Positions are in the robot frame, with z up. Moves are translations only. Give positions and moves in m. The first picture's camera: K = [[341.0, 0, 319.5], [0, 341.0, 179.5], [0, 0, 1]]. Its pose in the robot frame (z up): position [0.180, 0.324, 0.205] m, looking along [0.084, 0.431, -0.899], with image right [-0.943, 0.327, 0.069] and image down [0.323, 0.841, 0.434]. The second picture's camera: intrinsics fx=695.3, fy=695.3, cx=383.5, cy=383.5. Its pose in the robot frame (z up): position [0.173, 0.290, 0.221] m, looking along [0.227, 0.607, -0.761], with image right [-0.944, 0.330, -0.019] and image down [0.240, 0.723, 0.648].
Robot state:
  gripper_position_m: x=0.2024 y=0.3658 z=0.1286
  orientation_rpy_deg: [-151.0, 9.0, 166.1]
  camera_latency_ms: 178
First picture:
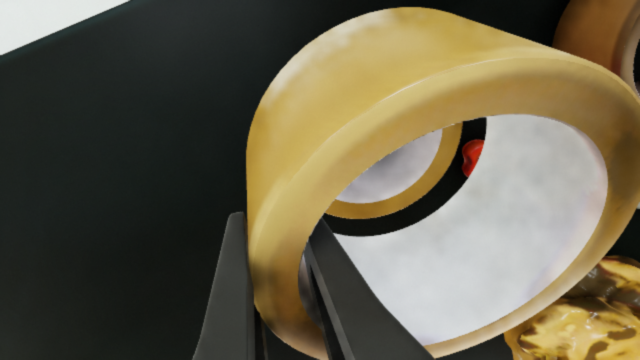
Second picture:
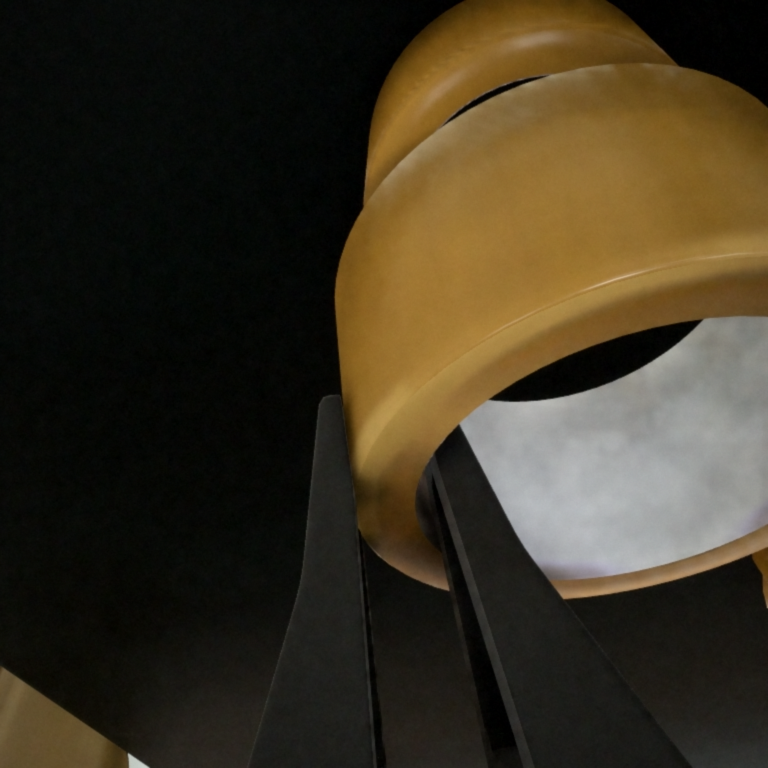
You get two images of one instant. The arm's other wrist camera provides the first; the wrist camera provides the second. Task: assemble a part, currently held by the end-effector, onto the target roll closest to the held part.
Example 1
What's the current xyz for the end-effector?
x=0.2024 y=0.3658 z=0.1286
